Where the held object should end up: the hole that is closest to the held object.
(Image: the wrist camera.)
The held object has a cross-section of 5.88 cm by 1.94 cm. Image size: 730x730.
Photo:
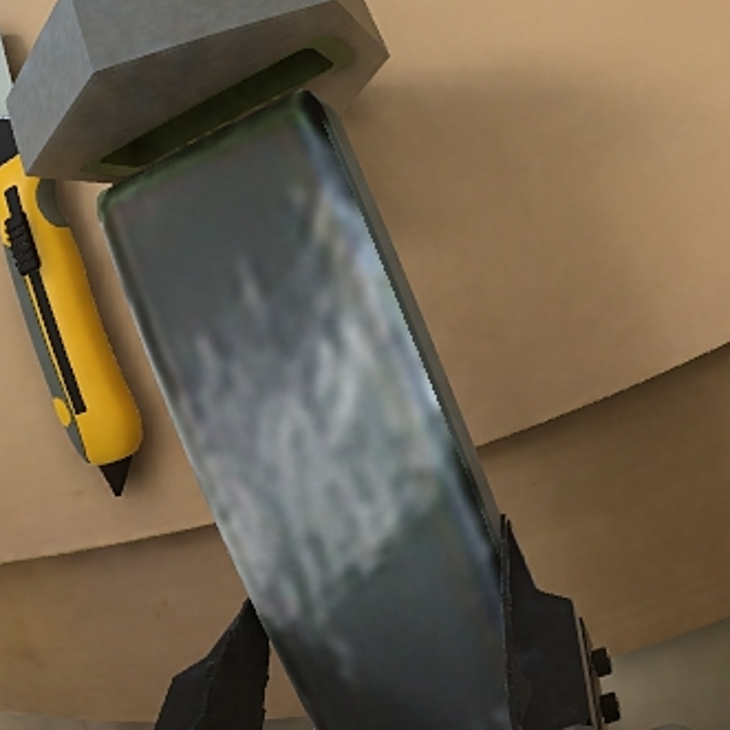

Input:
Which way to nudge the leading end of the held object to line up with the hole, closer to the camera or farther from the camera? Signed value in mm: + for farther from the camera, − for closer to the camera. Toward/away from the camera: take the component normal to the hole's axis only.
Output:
4.1

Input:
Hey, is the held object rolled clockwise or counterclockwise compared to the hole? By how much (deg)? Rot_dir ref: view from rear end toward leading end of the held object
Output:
2° clockwise

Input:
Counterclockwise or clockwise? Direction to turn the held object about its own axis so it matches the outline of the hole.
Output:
counterclockwise

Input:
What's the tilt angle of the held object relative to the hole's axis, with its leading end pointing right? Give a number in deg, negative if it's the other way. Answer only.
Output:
0
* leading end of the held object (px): [207, 146]
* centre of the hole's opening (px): [214, 113]
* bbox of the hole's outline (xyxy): [95, 45, 336, 168]
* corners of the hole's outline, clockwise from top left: [95, 162], [309, 45], [336, 65], [139, 168]
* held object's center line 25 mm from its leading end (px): [246, 247]
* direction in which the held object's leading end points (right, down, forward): [-0.37, -0.92, 0.16]
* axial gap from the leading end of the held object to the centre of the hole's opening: 8.3 mm
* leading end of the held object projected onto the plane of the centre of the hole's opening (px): [195, 113]
